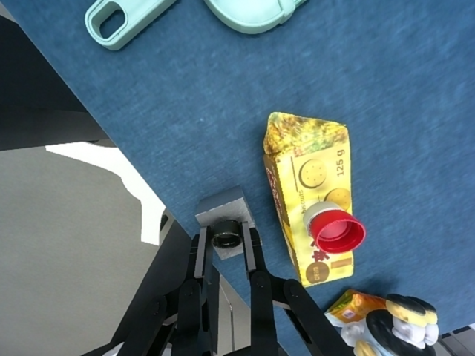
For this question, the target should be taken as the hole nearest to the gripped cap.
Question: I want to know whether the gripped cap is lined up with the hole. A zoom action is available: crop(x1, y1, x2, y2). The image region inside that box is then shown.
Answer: crop(190, 180, 290, 280)
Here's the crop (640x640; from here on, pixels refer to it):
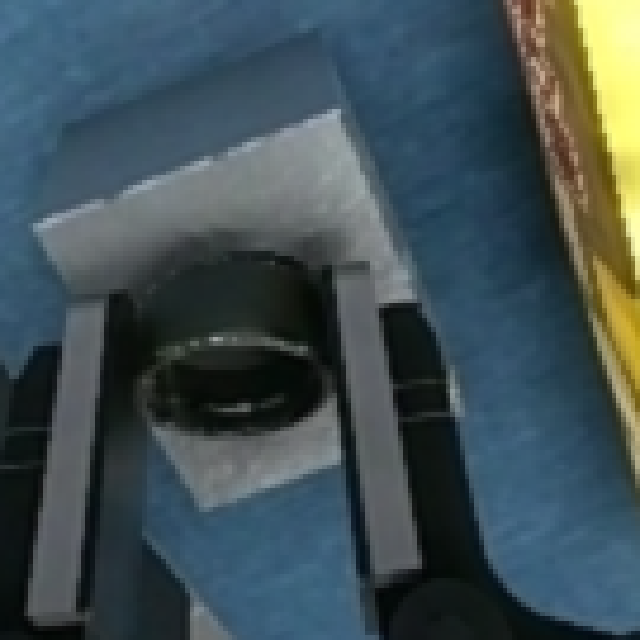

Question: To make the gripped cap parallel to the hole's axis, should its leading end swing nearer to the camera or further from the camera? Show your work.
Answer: If it were straight, the gripped cap would be seen about 40° from end-on
It's seen about 59° from end-on
Its rear end leans 59 - 40 = 19° further from the camera, so its leading end points nearer to the camera
Answer: further

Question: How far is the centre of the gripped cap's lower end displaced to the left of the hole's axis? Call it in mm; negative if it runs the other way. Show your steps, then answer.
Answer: Leading end at [232, 309], hole at [246, 328]
Gap along the axis ≈ 5.8 mm
Pushed straight in, it lands at [231, 282]
Its miss has a component of 13.2 px to the left
Scale that way ≈ 6.69 px/mm
Offset = 13.2 / 6.69 = 2.0 mm
Answer: 2.0

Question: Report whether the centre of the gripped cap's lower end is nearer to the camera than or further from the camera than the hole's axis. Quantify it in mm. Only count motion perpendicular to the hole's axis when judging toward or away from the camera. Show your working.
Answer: Leading end at [232, 309], hole at [246, 328]
Gap along the axis ≈ 5.8 mm
Pushed straight in, it lands at [231, 282]
Its miss has a component of 46.4 px nearer to the camera
Scale that way ≈ 5.42 px/mm
Offset = 46.4 / 5.42 = 8.6 mm
Answer: nearer, 8.6 mm

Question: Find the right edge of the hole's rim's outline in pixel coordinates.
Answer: [339, 322]

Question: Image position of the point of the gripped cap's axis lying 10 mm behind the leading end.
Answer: [233, 378]

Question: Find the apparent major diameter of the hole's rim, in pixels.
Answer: 187 px

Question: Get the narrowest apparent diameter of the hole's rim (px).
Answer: 149 px

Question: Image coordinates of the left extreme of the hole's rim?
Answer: [152, 334]

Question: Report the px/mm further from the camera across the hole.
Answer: 5.3

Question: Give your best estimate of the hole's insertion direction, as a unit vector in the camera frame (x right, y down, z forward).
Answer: [-0.09, -0.35, 0.93]

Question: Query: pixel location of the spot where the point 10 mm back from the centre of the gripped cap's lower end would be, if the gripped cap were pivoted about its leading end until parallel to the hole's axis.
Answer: [233, 362]
